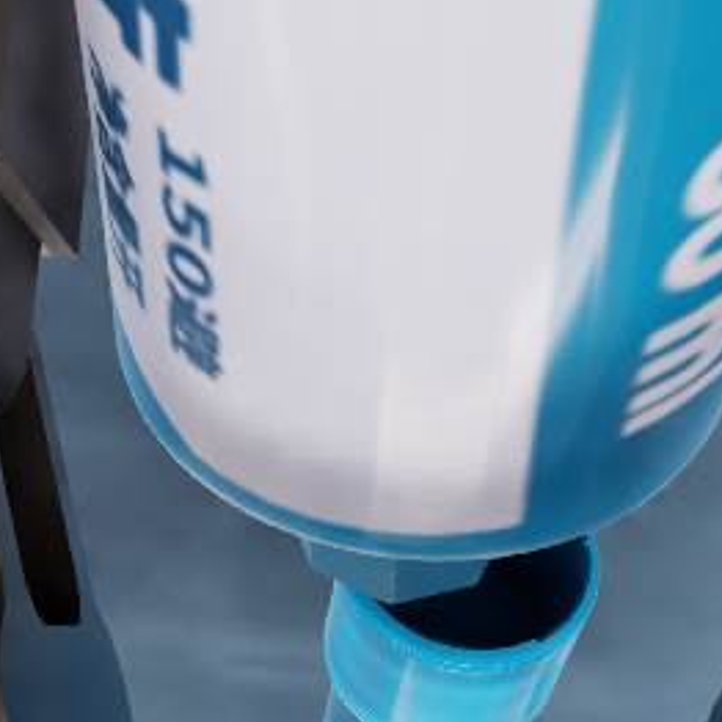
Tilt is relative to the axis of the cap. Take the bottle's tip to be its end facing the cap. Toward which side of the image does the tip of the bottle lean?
Right

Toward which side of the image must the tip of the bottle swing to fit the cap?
Left

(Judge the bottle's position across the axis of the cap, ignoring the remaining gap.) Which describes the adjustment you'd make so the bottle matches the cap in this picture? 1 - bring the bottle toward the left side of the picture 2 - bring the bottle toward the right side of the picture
2

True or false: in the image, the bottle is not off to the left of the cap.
False
